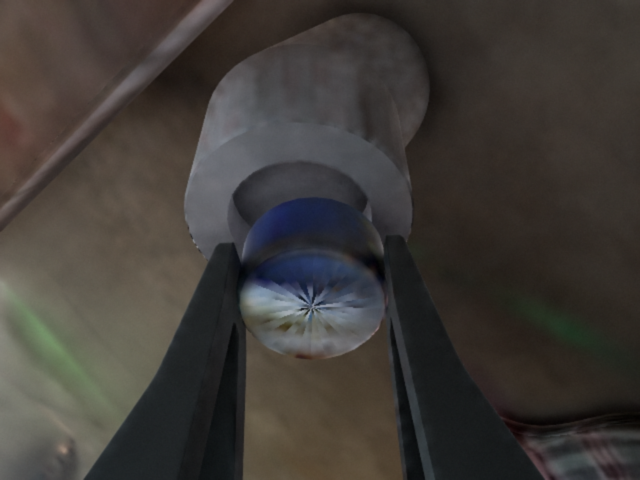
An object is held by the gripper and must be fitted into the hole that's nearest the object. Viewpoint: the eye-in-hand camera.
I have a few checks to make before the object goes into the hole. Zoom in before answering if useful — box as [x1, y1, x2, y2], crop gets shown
[210, 100, 480, 370]
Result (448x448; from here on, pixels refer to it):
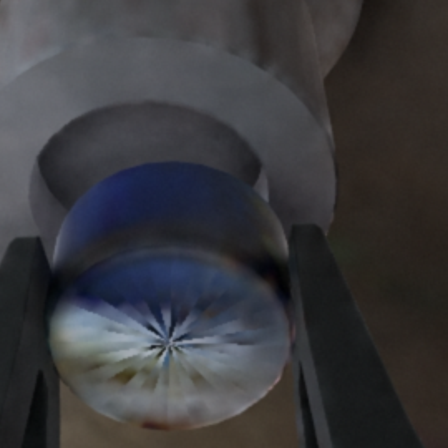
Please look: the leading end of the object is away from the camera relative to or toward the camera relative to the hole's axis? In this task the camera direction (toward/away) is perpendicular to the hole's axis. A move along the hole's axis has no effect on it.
Away
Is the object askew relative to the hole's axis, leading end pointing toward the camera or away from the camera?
Away
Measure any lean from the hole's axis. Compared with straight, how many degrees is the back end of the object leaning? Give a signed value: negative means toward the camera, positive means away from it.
-8°
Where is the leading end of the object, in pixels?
(171, 262)
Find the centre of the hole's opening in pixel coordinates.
(148, 199)
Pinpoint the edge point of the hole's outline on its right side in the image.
(268, 202)
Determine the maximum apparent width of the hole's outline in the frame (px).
239
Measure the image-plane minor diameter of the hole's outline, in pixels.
183
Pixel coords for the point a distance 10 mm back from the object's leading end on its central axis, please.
(170, 310)
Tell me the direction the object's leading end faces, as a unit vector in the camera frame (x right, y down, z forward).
[0.00, -0.56, 0.83]
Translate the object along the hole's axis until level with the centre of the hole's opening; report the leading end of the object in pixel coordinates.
(171, 230)
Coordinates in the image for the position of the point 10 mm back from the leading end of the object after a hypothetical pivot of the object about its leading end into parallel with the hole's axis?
(170, 318)
